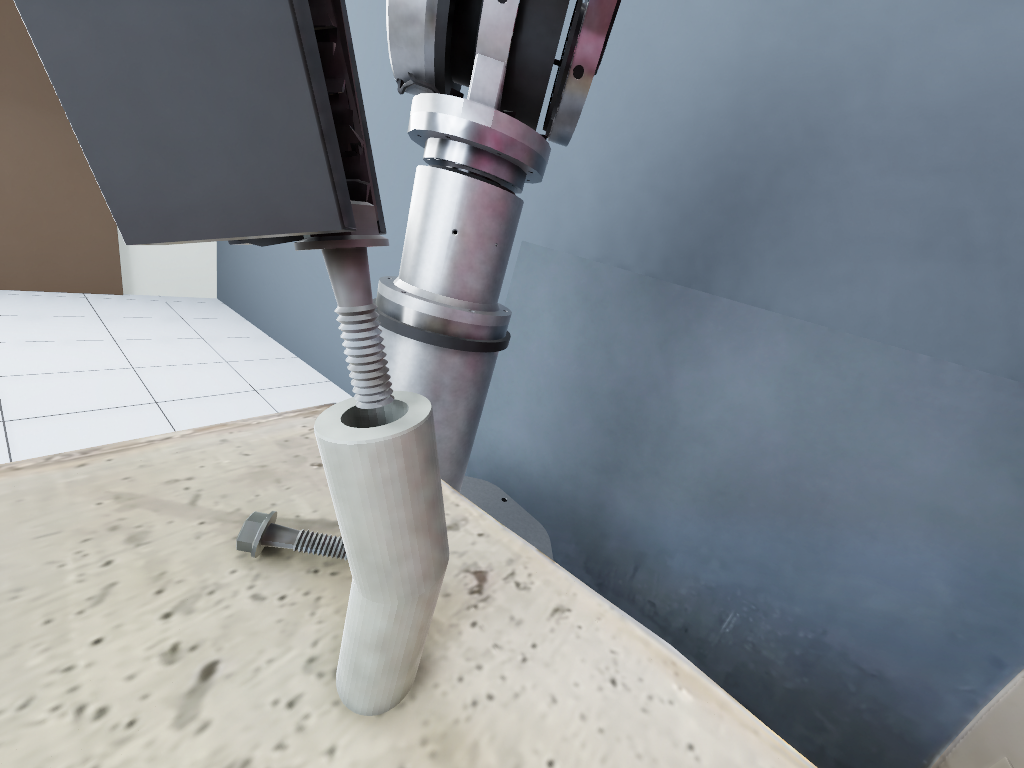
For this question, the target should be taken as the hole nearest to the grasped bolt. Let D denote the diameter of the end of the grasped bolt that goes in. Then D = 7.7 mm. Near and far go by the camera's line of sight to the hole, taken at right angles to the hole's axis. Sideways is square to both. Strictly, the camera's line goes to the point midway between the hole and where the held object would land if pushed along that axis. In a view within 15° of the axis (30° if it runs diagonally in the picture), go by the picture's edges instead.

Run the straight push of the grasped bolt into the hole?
Yes. It's lined up and straight, so push it straight in.
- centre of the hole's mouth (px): [375, 412]
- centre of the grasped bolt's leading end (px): [375, 400]
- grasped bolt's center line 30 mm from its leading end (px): [344, 248]
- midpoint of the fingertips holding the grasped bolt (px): [284, 232]
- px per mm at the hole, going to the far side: 2.0
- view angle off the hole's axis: 66°
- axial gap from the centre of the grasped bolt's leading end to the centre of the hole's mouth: 2.5 mm
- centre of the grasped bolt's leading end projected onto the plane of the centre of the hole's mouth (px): [377, 411]
